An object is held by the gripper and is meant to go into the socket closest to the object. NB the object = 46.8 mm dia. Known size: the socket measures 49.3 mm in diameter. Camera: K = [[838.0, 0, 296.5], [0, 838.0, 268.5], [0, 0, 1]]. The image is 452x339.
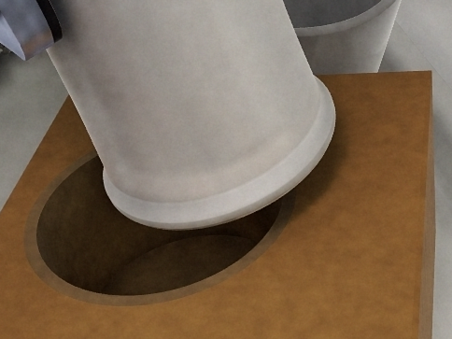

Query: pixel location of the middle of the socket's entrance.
(159, 204)
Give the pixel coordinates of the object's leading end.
(220, 146)
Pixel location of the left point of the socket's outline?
(36, 238)
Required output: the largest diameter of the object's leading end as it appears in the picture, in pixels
242 px
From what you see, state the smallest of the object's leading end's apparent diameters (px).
138 px
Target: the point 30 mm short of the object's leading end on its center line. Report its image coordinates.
(159, 10)
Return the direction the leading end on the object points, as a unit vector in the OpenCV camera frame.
[0.28, 0.67, 0.69]
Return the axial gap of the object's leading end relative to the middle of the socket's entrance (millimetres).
8.1 mm
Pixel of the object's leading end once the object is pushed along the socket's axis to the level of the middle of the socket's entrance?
(228, 178)
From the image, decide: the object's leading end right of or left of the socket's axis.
right
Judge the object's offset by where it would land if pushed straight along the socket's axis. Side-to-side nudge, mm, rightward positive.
-14.4 mm
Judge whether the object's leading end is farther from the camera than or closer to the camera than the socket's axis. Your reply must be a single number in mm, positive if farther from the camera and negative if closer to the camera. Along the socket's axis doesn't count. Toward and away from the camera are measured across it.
2.3
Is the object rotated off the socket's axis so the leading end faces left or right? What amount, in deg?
right, 8.5°
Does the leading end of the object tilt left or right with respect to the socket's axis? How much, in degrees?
right, 8.5°
